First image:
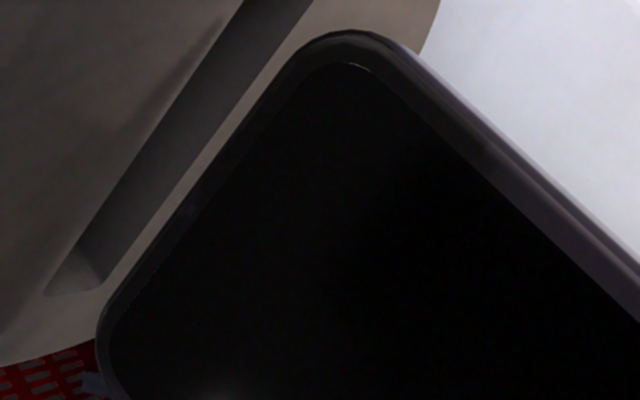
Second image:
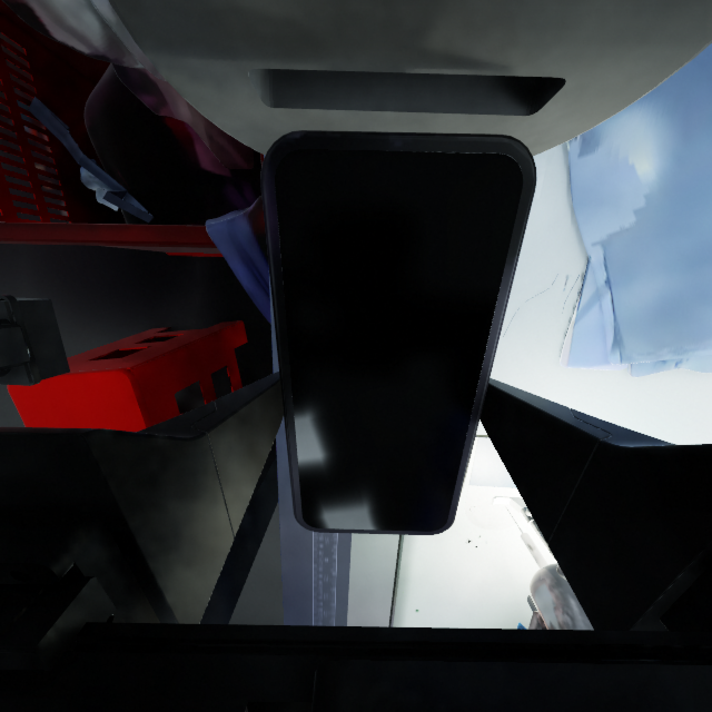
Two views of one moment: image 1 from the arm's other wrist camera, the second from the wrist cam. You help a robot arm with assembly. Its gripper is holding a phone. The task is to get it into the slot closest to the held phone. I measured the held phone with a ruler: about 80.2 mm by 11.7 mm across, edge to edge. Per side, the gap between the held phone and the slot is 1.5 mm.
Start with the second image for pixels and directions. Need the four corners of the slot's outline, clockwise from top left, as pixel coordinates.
(243, 68), (572, 77), (533, 116), (265, 107)

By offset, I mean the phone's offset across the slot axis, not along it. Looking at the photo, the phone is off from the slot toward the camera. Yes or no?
Yes

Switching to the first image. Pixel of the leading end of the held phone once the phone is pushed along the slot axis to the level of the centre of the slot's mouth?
(169, 145)

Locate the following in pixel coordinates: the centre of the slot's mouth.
(176, 144)

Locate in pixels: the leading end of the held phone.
(203, 190)

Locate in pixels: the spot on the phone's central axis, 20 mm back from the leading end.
(278, 275)

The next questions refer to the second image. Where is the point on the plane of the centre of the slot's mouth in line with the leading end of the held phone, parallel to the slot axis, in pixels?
(402, 89)

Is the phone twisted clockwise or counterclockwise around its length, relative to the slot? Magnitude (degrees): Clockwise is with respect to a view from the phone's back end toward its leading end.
0.6 degrees clockwise

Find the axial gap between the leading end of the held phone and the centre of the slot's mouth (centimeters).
1.12

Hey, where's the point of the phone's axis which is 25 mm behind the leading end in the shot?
(392, 234)

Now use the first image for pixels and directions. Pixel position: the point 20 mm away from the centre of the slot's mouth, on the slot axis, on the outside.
(238, 226)

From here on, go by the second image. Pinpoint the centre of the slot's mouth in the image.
(402, 94)

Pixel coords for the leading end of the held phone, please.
(399, 138)

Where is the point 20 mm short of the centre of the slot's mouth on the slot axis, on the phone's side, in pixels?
(396, 176)

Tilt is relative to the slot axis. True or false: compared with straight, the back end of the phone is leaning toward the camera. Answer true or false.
false

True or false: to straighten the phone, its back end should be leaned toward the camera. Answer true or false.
true
